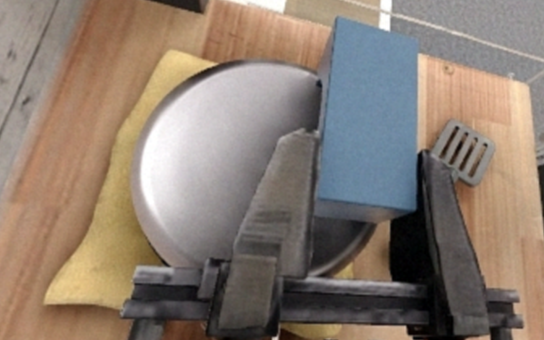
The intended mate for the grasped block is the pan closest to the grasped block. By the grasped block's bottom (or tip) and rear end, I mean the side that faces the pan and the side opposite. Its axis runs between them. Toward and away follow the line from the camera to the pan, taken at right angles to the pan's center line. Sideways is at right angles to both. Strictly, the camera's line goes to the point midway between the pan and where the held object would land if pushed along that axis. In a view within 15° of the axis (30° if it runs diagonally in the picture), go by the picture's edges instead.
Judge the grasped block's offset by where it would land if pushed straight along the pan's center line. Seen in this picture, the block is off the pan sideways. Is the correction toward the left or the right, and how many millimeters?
Toward the left, 18.6 mm
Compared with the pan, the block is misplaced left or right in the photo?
Right
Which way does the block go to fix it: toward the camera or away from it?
Toward the camera, 21.7 mm.
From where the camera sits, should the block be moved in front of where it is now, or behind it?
in front
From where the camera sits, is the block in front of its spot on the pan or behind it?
behind
